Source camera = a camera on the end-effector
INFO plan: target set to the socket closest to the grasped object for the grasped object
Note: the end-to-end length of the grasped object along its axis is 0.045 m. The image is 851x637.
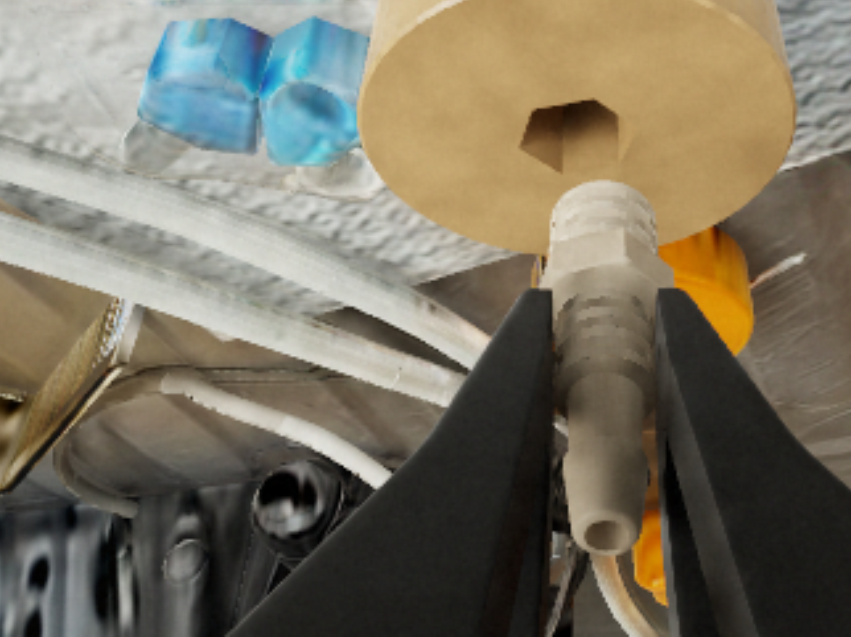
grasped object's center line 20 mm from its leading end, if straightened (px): (607, 369)
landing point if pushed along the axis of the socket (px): (600, 113)
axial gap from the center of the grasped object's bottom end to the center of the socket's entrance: 18 mm

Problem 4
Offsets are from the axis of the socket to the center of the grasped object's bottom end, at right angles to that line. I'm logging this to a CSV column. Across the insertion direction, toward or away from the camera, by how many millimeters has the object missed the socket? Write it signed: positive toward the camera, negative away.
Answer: 5

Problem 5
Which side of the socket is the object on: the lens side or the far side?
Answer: the lens side
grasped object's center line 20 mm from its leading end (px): (604, 334)

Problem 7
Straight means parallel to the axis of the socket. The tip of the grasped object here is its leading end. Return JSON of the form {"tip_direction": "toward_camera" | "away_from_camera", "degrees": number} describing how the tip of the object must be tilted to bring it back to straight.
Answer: {"tip_direction": "toward_camera", "degrees": 18}

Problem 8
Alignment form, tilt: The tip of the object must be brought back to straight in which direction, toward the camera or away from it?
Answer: The tip must be brought back 18° toward the camera.
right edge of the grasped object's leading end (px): (655, 220)
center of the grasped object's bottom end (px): (603, 220)
